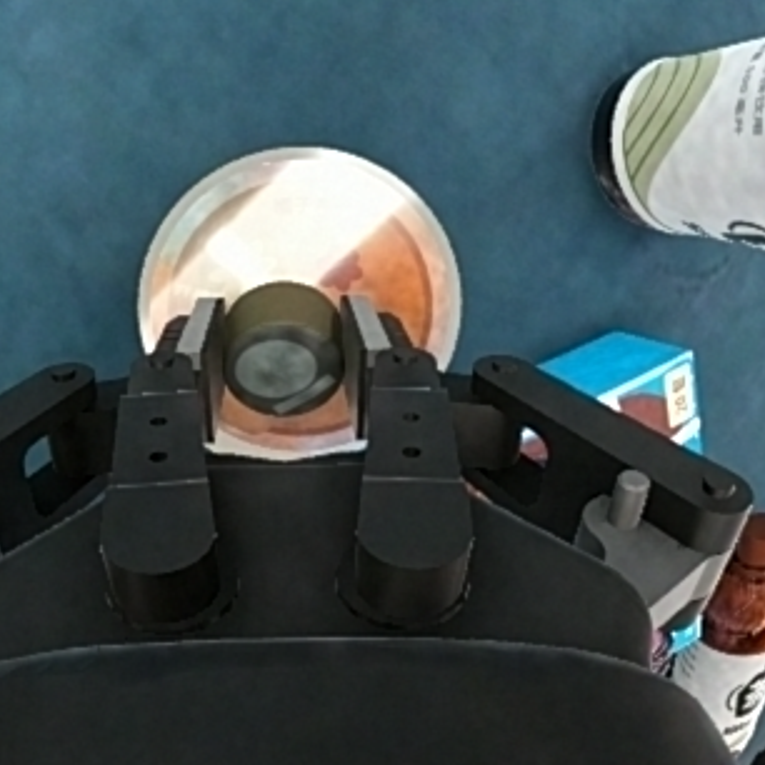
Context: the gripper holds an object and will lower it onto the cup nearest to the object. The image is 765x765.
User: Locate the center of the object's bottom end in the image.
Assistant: (283, 330)
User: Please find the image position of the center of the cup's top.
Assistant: (298, 320)
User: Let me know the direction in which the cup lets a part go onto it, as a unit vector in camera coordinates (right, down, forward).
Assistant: [-0.03, -0.14, 0.99]
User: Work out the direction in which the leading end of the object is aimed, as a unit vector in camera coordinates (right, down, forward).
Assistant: [-0.03, -0.48, 0.88]
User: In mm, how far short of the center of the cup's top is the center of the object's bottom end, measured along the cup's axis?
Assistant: Hard to tell from nearly end-on: probably 8 to 26 mm. A look from the side would settle it.
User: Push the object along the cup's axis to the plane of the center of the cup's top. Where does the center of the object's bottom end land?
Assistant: (282, 319)
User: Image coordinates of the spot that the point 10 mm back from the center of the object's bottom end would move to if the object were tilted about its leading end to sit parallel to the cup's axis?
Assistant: (283, 341)
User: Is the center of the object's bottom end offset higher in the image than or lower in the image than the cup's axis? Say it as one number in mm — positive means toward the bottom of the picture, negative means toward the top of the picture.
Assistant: -0.1
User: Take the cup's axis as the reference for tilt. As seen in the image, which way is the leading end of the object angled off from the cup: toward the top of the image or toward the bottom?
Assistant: top
